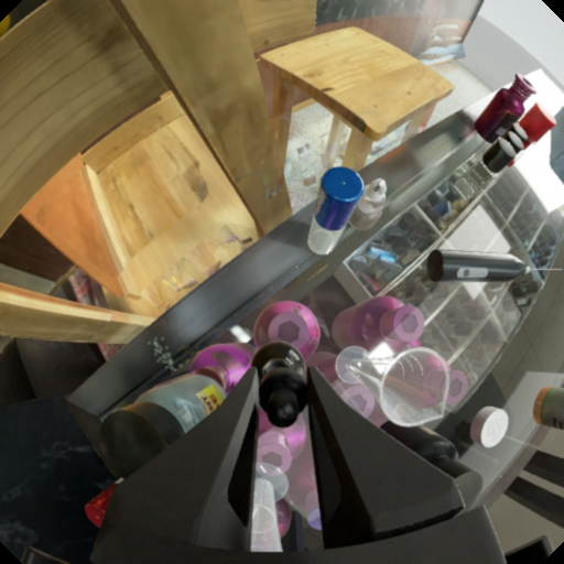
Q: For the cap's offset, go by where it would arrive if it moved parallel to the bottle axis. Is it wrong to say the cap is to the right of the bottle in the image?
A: No
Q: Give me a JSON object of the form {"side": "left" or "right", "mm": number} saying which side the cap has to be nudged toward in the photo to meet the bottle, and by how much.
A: {"side": "left", "mm": 3.6}
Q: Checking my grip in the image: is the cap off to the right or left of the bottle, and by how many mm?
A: Right, 3.6 mm
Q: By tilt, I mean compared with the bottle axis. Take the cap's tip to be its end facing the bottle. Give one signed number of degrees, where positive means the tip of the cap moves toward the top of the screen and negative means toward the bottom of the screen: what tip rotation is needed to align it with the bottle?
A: -6.2
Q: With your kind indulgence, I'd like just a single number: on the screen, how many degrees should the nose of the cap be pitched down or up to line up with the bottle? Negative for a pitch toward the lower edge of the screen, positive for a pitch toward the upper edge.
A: -6.2°
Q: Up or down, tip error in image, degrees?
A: Up 6.2°
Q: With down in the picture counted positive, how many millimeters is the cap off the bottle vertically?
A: 4.1 mm
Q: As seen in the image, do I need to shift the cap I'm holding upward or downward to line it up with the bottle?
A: upward
